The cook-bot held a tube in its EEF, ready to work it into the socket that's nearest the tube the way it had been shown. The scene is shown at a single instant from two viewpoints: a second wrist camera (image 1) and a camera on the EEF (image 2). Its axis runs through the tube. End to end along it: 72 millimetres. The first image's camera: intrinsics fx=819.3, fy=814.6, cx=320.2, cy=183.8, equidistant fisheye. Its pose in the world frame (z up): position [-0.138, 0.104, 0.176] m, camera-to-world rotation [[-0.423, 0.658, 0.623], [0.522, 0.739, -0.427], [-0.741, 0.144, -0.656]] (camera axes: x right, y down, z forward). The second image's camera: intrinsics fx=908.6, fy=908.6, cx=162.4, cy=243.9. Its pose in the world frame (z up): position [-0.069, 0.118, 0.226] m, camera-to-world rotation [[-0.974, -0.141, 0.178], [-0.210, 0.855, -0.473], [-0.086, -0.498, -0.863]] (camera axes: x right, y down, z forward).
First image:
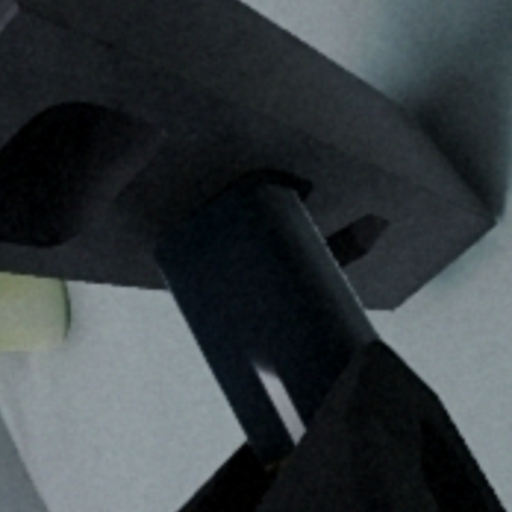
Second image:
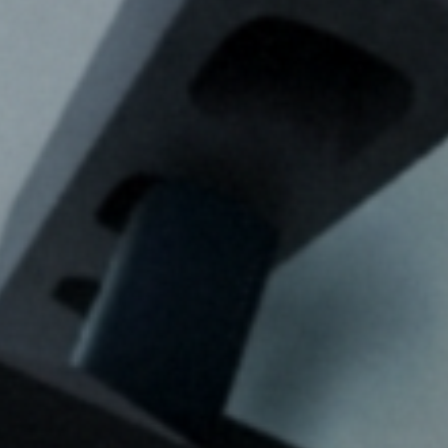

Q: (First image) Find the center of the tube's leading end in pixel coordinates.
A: [220, 222]
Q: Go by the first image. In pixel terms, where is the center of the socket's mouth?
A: [235, 222]
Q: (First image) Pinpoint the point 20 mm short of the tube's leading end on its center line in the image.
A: [283, 335]
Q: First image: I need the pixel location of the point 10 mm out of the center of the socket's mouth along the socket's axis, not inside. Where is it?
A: [265, 270]
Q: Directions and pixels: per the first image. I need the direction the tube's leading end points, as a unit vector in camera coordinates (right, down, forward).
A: [-0.48, -0.81, 0.33]
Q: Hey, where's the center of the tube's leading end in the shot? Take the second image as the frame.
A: [209, 220]
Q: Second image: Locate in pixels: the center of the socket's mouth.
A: [179, 222]
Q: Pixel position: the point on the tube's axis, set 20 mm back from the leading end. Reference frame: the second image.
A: [166, 335]
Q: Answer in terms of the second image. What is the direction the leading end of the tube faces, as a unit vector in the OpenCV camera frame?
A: [0.33, -0.84, 0.42]
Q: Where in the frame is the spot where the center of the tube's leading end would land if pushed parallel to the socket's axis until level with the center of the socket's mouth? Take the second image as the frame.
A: [212, 202]
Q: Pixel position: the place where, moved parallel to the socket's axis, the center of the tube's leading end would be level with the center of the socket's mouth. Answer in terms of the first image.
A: [211, 206]
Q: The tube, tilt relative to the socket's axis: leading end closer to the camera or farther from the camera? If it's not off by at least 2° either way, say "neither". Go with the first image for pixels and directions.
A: closer
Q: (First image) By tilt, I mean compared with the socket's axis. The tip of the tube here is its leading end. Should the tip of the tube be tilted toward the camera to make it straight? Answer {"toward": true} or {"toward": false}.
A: {"toward": false}
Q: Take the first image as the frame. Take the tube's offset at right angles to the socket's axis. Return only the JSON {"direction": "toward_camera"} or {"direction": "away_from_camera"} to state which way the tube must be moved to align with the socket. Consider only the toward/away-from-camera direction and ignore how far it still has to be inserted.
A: {"direction": "away_from_camera"}
